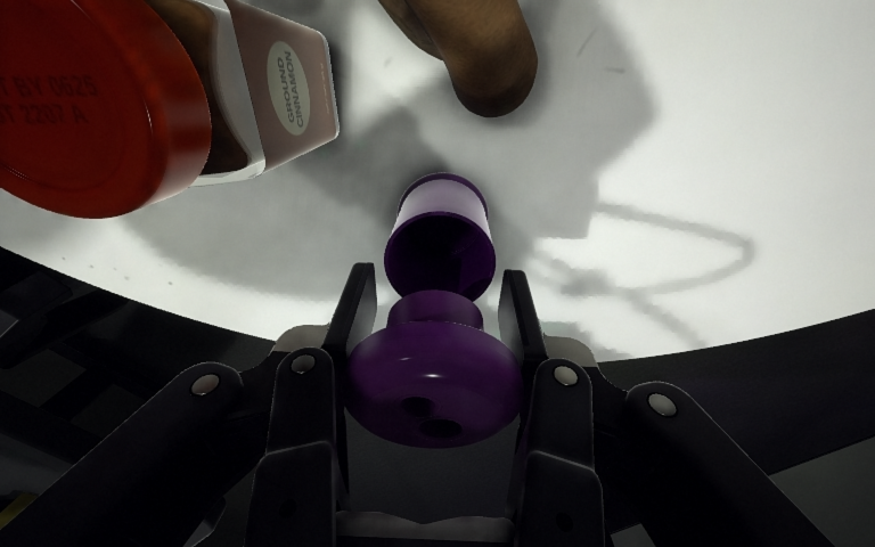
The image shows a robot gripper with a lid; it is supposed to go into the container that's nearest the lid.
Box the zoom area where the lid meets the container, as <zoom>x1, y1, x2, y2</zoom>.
<zoom>300, 180, 630, 510</zoom>
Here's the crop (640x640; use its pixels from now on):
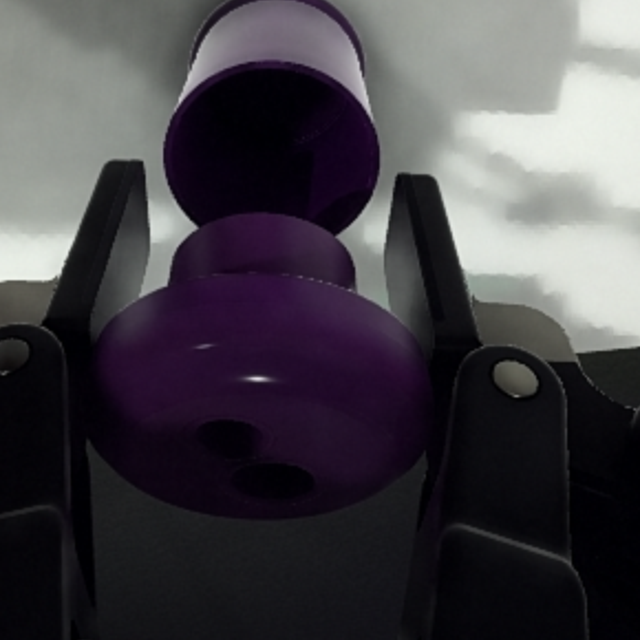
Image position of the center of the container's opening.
(271, 165)
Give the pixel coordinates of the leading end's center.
(263, 277)
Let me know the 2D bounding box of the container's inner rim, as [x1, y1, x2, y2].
[171, 68, 372, 248]
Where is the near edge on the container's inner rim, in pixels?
(277, 68)
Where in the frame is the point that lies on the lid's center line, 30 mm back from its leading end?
(255, 465)
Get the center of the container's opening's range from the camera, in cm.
13.3 cm
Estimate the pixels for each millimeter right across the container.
5.1
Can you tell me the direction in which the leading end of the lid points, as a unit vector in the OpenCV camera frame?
[0.03, -0.68, 0.74]
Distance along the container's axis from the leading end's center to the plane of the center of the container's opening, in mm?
32.0 mm
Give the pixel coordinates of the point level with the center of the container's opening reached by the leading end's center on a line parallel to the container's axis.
(269, 180)
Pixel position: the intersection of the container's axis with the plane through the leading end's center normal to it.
(264, 259)
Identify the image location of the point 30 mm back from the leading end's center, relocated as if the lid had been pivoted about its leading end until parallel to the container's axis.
(252, 430)
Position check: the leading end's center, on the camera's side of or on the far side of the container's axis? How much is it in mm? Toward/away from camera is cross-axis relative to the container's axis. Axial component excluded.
far side, 3.5 mm
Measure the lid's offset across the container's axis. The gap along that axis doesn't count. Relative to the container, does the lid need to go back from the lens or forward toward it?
Forward toward the lens, 3.5 mm.
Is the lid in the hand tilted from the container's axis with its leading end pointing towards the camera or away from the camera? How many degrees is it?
towards, 13.8 deg
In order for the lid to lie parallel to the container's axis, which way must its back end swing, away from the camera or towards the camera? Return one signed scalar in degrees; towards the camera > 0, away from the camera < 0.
+13.8
